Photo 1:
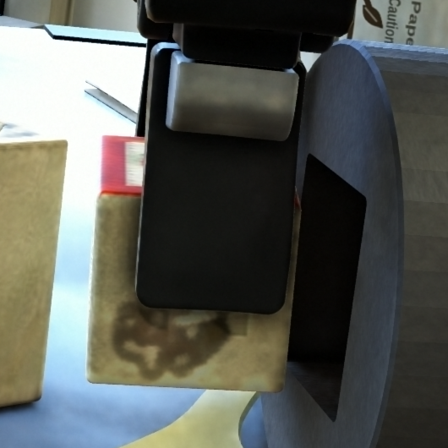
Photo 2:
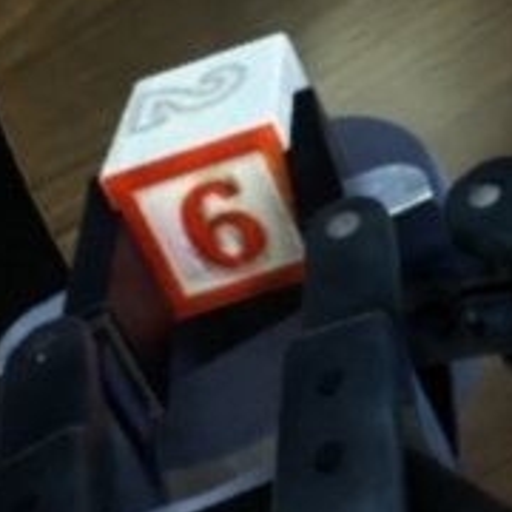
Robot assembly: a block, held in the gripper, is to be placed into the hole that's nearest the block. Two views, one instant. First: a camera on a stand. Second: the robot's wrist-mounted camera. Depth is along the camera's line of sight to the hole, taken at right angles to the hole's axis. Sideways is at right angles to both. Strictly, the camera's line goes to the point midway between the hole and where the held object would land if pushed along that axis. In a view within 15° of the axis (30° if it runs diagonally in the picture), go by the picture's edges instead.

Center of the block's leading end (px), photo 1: (286, 266)
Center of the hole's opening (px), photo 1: (321, 283)
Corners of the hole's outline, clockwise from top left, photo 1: (308, 148), (367, 199), (335, 428), (279, 358)
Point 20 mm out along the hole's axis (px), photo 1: (192, 275)
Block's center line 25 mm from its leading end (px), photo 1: (122, 257)
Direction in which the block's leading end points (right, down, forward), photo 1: [0.99, 0.06, 0.13]
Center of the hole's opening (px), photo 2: (252, 264)
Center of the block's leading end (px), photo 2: (264, 237)
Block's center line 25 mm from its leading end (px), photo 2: (209, 120)
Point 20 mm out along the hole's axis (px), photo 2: (191, 185)
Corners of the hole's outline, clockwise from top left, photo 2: (174, 246), (323, 162), (346, 286), (168, 385)
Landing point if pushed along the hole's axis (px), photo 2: (277, 254)
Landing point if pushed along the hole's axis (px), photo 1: (313, 268)

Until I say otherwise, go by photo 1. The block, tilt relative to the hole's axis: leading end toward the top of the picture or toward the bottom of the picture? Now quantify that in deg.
0°

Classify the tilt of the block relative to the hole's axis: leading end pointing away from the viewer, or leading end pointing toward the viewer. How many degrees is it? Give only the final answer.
Toward, 10°

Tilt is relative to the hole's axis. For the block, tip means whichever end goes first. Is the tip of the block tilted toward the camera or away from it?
toward

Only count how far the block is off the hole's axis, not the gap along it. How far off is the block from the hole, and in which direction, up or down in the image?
2.2 mm up

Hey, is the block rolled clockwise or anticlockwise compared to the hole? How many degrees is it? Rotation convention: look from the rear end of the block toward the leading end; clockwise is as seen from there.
Clockwise, 7°

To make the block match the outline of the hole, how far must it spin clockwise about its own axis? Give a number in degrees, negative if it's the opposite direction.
-7

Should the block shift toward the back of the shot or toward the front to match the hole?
Toward the front

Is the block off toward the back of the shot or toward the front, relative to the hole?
Toward the back
